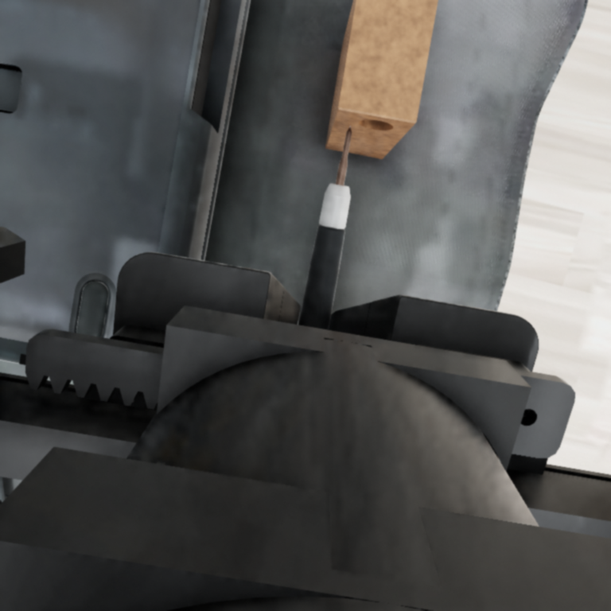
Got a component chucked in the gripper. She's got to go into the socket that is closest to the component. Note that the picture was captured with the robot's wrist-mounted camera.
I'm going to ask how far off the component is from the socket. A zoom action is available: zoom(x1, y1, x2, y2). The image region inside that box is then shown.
zoom(270, 60, 420, 210)
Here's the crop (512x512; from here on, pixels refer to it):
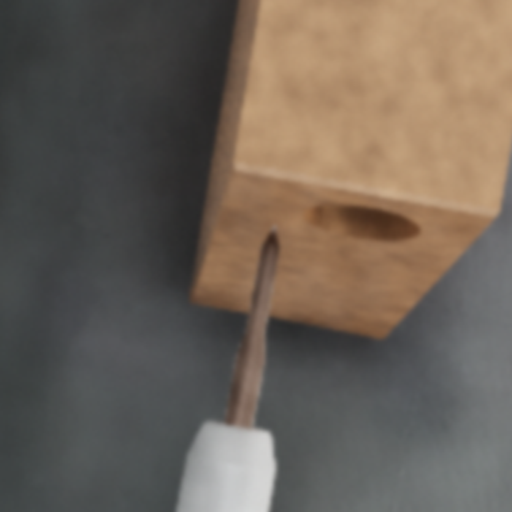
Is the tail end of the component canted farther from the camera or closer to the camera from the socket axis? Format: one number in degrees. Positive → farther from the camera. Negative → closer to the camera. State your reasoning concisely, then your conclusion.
If it were straight, the component would be seen about 76° from end-on
It's seen about 86° from end-on
Its tail end leans 86 - 76 = 10° farther from the camera, so its leading end points closer to the camera
=> 10
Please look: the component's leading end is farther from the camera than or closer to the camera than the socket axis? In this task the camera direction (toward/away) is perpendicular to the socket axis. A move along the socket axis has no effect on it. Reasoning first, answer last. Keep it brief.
Leading end at (275, 223), socket at (361, 223)
Gap along the axis ≈ 0.1 mm
Pushed straight in, it lands at (275, 222)
Its miss has a component of 12.3 px farther from the camera
Scale that way ≈ 3.17 px/mm
Offset = 12.3 / 3.17 = 3.9 mm
=> Farther
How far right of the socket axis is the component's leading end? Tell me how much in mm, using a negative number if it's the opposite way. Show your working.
Leading end at (275, 223), socket at (361, 223)
Gap along the axis ≈ 0.1 mm
Pushed straight in, it lands at (275, 222)
Its miss has a component of 85.3 px left
Scale that way ≈ 11.99 px/mm
Offset = 85.3 / 11.99 = 7.1 mm
=> -7.1
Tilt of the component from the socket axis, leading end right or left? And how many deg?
1 degree right
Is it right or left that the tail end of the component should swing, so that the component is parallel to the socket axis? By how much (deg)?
1 degree right
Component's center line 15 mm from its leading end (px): (242, 403)
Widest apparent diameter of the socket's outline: 118 px
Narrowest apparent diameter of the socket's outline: 32 px
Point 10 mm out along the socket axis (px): (340, 344)
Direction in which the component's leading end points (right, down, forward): [0.17, -0.95, -0.25]
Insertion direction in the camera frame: [0.16, -0.98, -0.08]
